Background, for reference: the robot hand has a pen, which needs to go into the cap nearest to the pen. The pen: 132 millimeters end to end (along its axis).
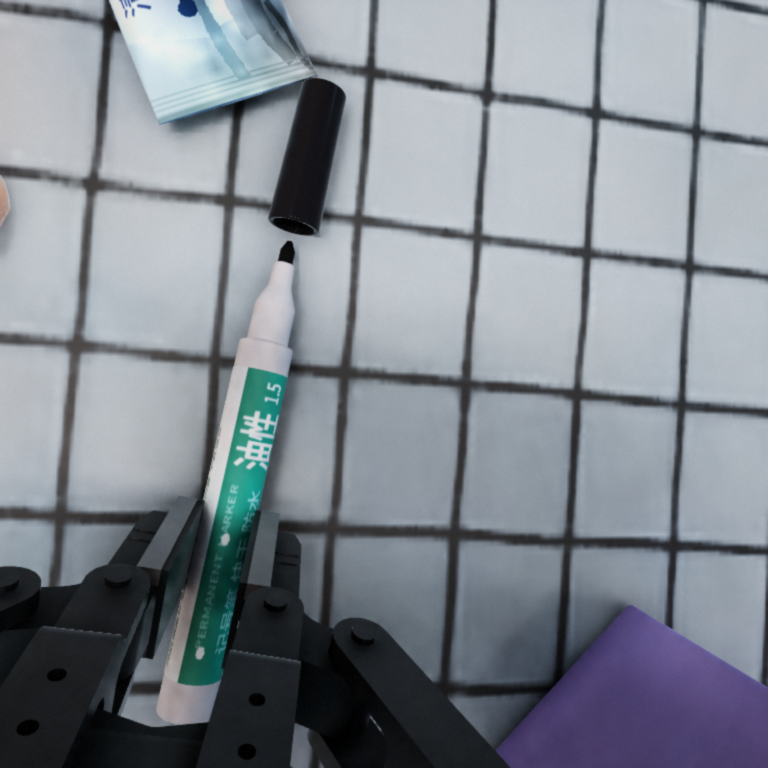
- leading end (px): [289, 241]
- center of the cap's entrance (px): [293, 226]
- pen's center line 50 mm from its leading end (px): [252, 408]
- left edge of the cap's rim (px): [272, 220]
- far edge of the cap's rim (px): [292, 232]
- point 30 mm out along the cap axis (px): [270, 327]
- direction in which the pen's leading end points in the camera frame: [0.19, -0.97, 0.13]
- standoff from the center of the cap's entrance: 3.8 mm
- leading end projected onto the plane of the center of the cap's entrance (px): [292, 229]
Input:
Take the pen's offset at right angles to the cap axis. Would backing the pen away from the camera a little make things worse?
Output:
Yes
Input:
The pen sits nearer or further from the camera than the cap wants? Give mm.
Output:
Further, 2.8 mm.
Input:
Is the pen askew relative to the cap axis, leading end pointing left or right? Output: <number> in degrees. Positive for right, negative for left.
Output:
0
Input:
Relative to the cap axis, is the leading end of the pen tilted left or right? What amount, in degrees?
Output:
0 deg
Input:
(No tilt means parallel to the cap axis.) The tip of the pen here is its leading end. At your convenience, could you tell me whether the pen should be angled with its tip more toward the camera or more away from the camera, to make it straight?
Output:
Toward
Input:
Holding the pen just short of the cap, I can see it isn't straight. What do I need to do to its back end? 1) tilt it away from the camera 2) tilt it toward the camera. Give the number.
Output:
1
